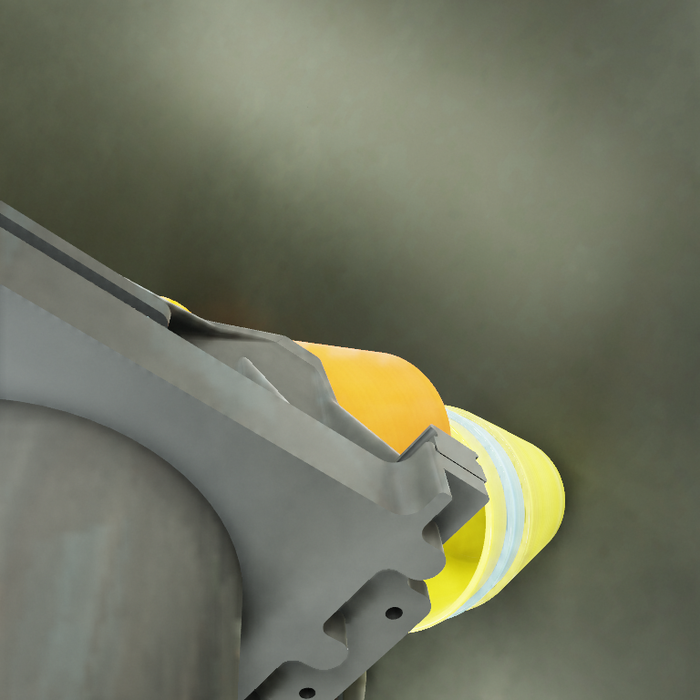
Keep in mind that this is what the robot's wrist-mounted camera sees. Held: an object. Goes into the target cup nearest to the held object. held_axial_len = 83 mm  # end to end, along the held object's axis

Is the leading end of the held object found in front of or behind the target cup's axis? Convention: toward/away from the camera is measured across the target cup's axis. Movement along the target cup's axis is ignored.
in front
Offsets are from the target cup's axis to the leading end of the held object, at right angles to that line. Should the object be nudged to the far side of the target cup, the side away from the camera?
Yes
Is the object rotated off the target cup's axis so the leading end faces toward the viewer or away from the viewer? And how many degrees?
toward, 5°
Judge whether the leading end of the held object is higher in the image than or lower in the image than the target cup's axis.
higher
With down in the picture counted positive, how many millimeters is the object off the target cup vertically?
-27 mm
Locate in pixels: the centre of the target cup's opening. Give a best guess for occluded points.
[384, 515]
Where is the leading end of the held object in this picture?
[381, 433]
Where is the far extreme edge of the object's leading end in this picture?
[317, 437]
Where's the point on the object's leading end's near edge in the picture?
[452, 428]
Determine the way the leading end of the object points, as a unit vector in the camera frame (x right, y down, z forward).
[0.58, -0.07, 0.81]
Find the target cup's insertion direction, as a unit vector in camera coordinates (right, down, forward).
[0.51, 0.11, 0.85]
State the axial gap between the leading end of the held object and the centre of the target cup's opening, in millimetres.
6 mm
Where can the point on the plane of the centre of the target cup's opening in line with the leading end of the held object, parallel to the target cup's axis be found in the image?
[389, 433]
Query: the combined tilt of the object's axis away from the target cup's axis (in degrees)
11°
